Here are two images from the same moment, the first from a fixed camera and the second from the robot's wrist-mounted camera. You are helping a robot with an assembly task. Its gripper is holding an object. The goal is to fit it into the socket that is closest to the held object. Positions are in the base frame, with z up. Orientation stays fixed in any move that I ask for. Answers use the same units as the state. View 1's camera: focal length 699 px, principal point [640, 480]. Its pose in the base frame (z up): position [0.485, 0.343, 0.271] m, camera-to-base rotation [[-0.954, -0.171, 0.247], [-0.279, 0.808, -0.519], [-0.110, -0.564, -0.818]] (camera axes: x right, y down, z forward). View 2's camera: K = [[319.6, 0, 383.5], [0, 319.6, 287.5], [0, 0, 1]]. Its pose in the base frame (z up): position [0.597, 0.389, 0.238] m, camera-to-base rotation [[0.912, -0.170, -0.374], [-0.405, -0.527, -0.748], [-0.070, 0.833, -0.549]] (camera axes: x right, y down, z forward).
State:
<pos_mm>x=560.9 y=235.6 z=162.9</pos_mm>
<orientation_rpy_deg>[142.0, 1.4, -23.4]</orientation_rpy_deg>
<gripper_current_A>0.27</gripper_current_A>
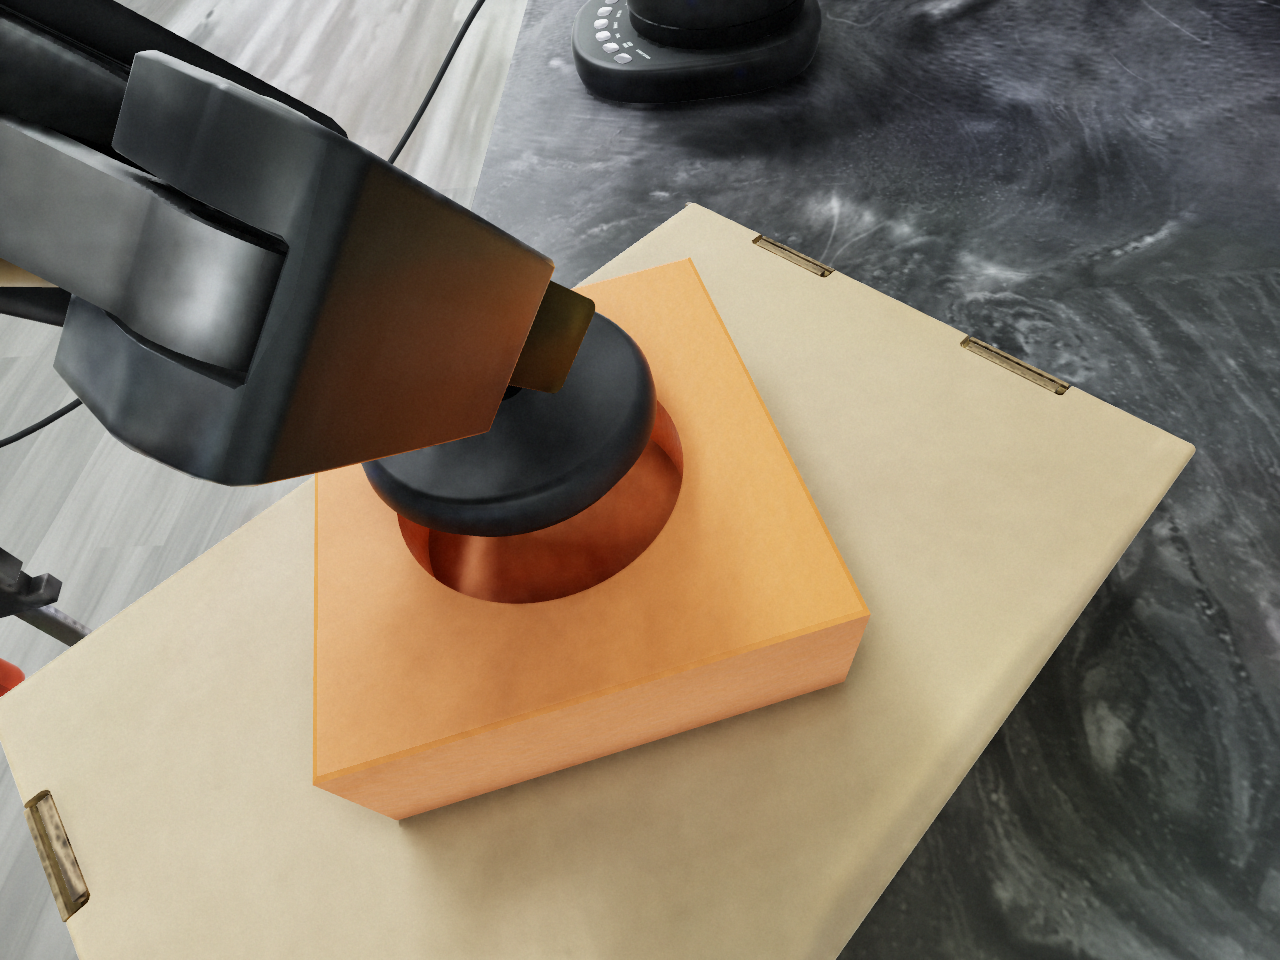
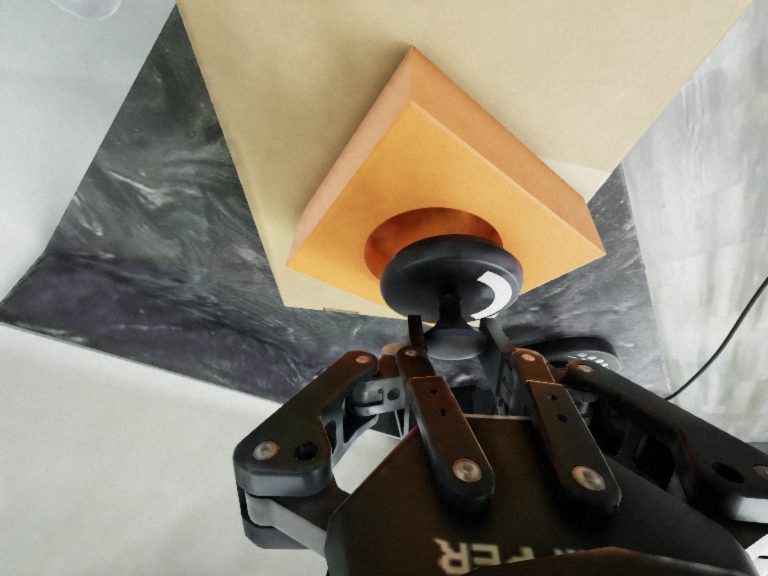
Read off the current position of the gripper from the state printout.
x=560.9 y=235.6 z=162.9
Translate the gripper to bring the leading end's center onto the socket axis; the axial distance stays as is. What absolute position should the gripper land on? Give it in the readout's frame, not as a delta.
x=553.4 y=242.1 z=162.9
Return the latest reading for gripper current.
0.27 A
